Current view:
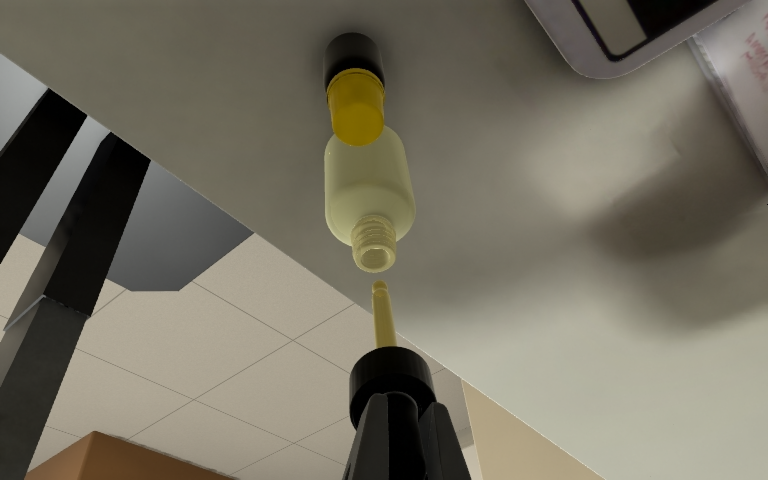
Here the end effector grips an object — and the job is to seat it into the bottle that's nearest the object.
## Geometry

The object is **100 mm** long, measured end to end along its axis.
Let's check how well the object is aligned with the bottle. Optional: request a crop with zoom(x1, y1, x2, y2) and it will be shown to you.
zoom(300, 230, 440, 370)
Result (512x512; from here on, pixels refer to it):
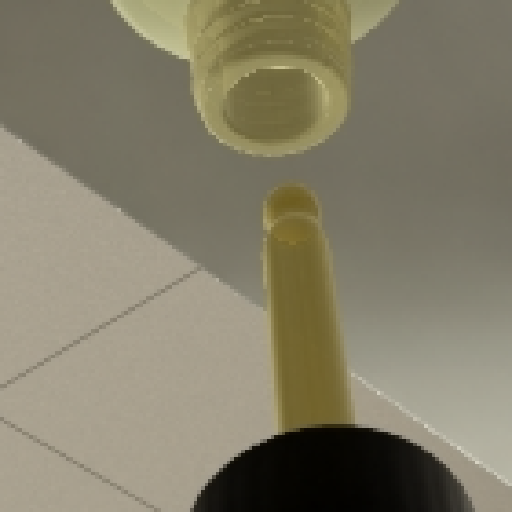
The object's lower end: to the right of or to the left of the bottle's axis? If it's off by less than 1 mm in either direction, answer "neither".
neither
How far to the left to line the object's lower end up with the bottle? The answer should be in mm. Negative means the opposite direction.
+0.5
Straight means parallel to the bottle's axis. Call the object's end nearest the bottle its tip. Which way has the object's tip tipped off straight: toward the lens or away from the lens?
Away from the lens, by 22°.
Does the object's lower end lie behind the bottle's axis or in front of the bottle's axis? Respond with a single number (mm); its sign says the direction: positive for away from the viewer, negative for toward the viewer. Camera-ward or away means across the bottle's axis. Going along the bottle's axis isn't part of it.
+0.3
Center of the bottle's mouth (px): [276, 106]
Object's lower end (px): [290, 200]
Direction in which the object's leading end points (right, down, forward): [-0.06, -0.36, 0.93]
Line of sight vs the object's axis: 26 degrees
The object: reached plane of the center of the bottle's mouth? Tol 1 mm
No
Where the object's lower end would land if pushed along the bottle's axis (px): [281, 107]
